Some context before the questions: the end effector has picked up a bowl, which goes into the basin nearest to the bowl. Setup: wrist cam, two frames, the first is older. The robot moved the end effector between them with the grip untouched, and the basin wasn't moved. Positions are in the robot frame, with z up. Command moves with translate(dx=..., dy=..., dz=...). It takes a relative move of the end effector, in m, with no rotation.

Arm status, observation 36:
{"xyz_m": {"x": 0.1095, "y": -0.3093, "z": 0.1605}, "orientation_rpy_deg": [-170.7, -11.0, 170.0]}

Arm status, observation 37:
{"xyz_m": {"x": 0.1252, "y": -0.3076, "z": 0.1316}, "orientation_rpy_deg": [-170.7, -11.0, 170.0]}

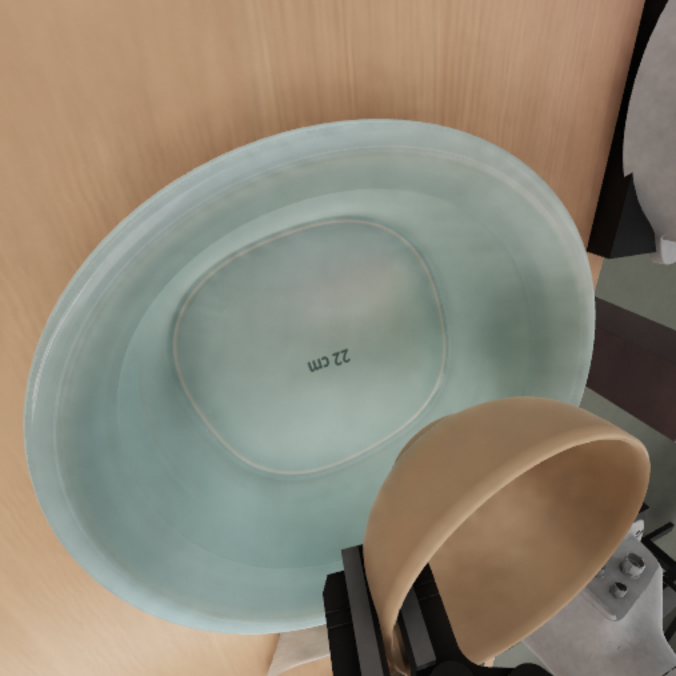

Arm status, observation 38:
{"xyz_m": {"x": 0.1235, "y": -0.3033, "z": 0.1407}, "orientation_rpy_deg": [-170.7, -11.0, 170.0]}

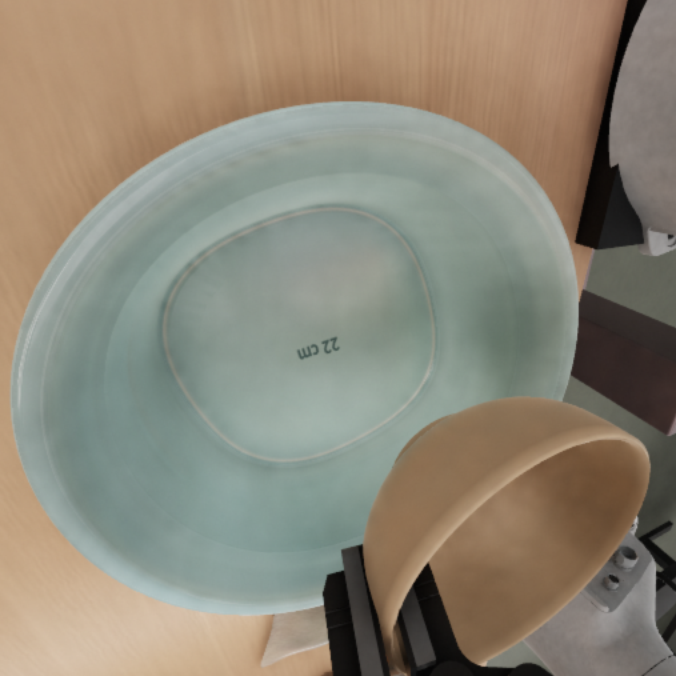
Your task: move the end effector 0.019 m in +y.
translate(dx=0.0000, dy=0.0190, dz=0.0000)
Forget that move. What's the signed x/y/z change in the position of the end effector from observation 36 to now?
{"x": 0.0140, "y": 0.0060, "z": -0.0198}
